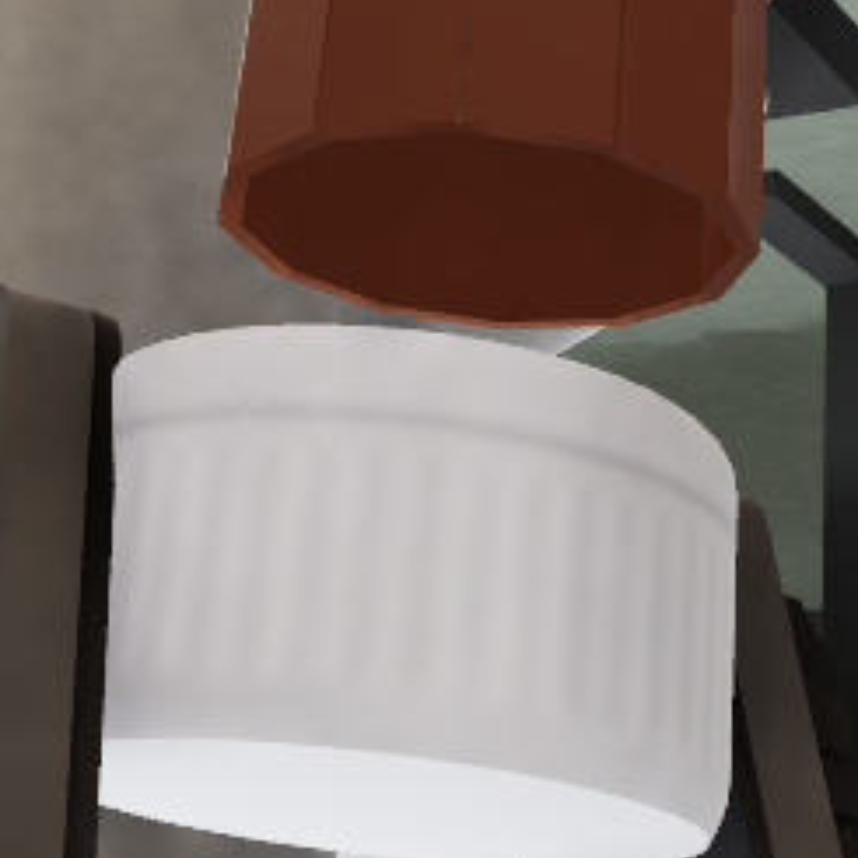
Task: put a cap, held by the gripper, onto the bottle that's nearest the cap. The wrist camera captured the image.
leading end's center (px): [401, 439]
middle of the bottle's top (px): [482, 237]
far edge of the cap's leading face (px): [397, 527]
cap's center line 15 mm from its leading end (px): [375, 700]
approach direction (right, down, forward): [0.11, -0.89, 0.44]
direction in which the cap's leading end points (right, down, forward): [0.11, -0.88, 0.46]
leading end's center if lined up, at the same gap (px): [463, 443]
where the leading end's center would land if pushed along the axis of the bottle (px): [422, 234]
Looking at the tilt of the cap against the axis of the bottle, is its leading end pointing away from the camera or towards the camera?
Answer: away
